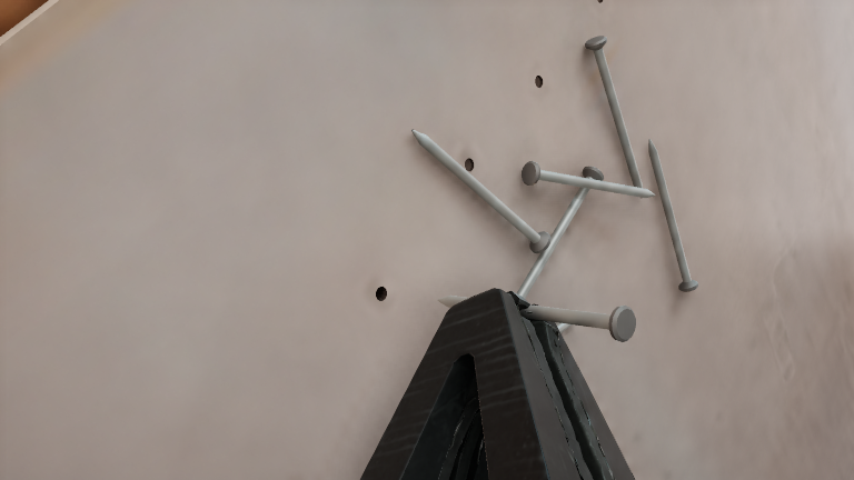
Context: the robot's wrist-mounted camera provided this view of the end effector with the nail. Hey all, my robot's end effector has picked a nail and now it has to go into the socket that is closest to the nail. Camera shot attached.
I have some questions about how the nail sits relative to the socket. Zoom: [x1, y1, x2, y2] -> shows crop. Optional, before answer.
[330, 140, 610, 420]
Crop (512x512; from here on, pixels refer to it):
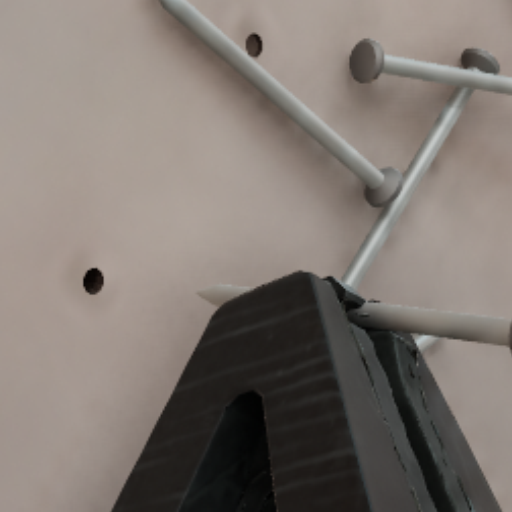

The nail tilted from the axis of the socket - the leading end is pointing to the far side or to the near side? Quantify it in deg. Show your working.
If it were straight, the nail would be seen about 44° from end-on
It's seen about 39° from end-on
Its tail end leans 44 - 39 = 5° to the near side, so its leading end points to the far side
Answer: Far side, 5°

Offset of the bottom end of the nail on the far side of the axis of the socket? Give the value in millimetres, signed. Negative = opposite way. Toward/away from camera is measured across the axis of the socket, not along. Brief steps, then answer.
Leading end at x=197, y=292, socket at x=93, y=281
Gap along the axis ≈ 7.1 mm
Pushed straight in, it lands at x=145, y=286
Its miss has a component of 52.4 px to the far side
Scale that way ≈ 8.18 px/mm
Offset = 52.4 / 8.18 = 6.4 mm
Answer: 6.4
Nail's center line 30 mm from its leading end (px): x=450, y=325
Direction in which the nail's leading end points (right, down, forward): [-0.62, -0.02, 0.79]
